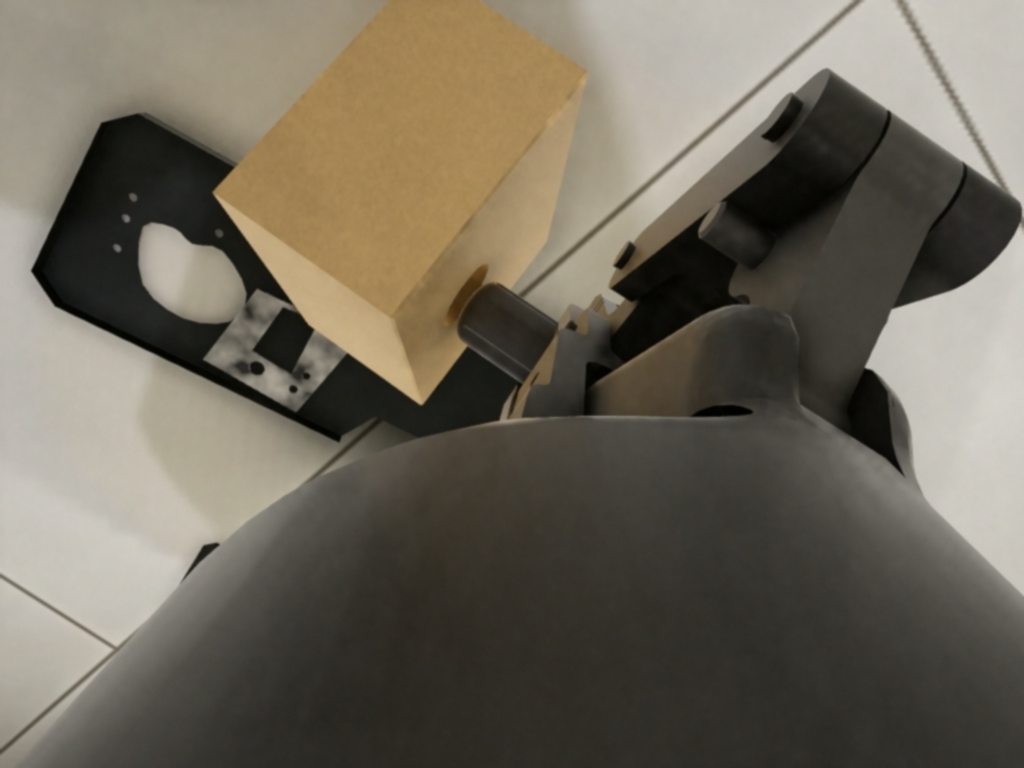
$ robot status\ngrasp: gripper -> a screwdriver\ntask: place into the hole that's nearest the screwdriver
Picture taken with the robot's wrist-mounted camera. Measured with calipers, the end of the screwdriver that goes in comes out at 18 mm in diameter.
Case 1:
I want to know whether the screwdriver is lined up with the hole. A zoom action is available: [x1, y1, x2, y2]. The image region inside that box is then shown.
[400, 230, 560, 390]
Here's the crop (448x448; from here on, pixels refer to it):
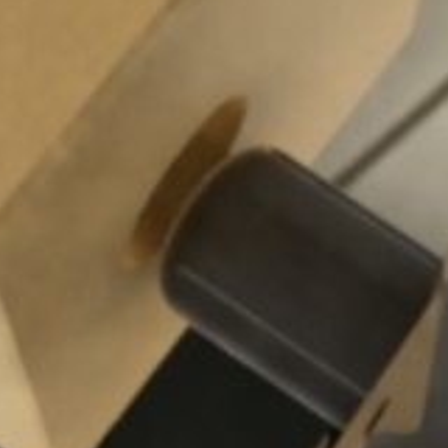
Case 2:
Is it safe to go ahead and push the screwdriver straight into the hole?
Not yet. Shift the screwdriver 1.6 mm up in the image and 4.8 mm closer to the camera. Then guide it straight in.
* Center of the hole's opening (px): [186, 182]
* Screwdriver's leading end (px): [197, 211]
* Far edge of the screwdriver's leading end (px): [213, 221]
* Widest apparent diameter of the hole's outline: 210 px
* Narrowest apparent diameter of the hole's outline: 44 px
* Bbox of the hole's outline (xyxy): [123, 95, 247, 268]
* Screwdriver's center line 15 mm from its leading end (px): [330, 302]
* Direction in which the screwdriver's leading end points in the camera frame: [-0.82, -0.57, 0.11]
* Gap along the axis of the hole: 1.3 mm
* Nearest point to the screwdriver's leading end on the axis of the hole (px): [198, 191]
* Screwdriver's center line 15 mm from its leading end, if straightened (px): [330, 303]
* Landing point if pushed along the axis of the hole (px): [185, 203]
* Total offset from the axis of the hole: 5.1 mm
